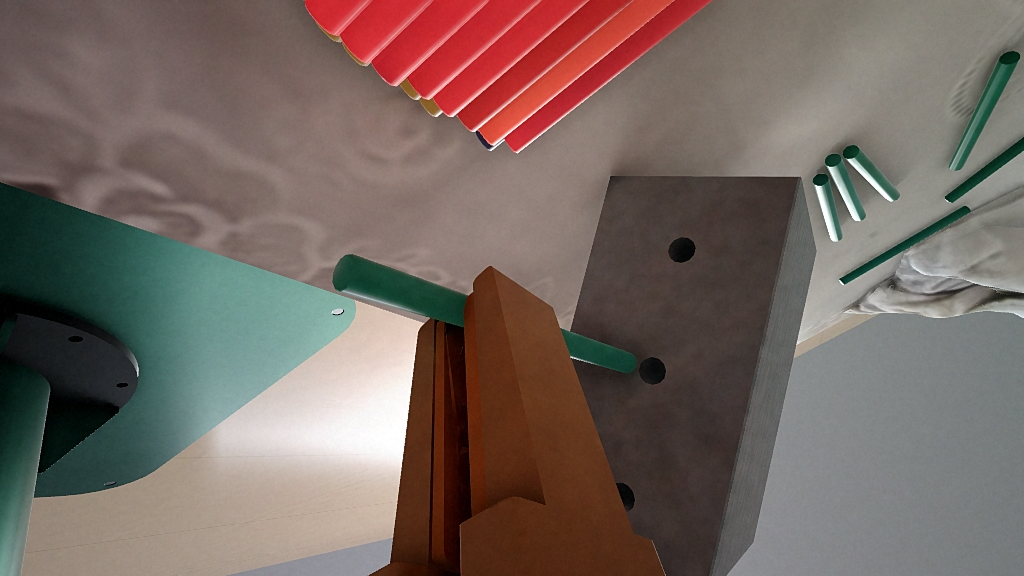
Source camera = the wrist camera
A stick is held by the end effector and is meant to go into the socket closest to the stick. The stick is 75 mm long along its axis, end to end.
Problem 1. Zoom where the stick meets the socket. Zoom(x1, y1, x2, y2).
zoom(560, 280, 710, 430)
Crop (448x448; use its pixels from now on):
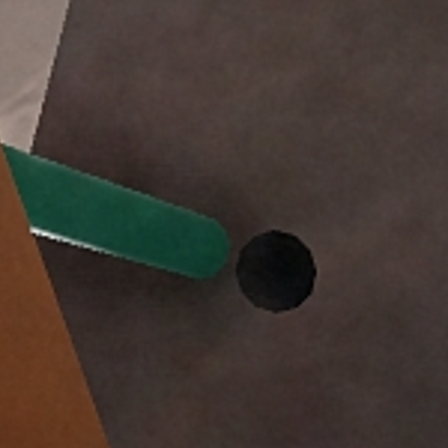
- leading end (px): [202, 248]
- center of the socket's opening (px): [275, 271]
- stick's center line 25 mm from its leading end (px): [29, 192]
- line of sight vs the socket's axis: 19°
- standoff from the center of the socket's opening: 0.6 mm
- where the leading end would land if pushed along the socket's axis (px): [205, 248]
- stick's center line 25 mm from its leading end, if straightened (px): [56, 210]
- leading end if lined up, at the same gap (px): [272, 270]

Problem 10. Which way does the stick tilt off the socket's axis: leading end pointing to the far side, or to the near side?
near side

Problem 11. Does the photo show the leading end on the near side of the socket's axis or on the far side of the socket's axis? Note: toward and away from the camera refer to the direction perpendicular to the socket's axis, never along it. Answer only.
far side

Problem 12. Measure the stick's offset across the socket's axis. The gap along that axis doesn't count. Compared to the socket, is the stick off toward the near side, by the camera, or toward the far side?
Toward the far side, 5.9 mm.

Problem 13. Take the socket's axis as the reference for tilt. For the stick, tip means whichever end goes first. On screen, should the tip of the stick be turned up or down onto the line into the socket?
up

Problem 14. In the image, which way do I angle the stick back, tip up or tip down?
Tip up
